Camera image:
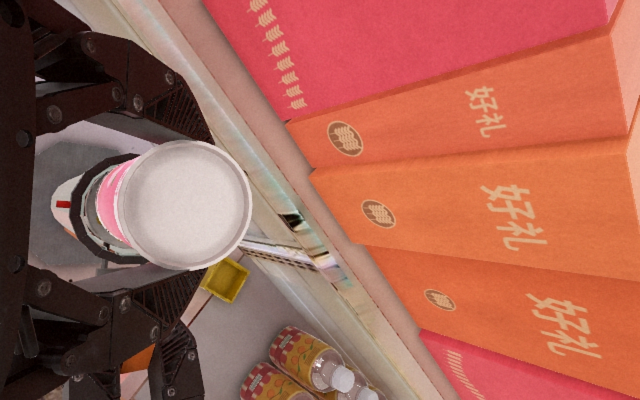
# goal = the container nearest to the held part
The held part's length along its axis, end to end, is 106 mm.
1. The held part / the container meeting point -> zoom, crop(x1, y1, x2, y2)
crop(50, 100, 270, 320)
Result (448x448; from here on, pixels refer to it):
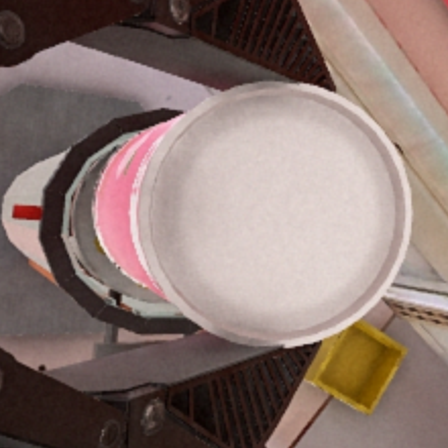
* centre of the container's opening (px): (177, 222)
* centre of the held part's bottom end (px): (195, 208)
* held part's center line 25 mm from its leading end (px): (211, 209)
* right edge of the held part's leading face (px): (285, 207)
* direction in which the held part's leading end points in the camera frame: [-0.60, -0.01, 0.80]
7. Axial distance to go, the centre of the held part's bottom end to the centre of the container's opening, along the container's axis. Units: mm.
Hard to tell from nearly end-on: probably 0 to 10 mm. A look from the side would settle it.
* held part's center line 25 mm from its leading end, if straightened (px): (215, 208)
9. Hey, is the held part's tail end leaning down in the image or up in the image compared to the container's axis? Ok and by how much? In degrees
0.3 deg down
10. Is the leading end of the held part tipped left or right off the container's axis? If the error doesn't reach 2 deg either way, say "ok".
right
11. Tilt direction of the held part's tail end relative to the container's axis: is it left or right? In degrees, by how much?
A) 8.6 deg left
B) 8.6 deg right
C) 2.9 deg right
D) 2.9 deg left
D
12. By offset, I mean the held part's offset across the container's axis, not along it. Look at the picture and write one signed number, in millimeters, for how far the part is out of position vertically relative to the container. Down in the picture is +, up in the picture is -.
-5.0 mm
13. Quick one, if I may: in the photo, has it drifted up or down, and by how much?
Up, 5.0 mm
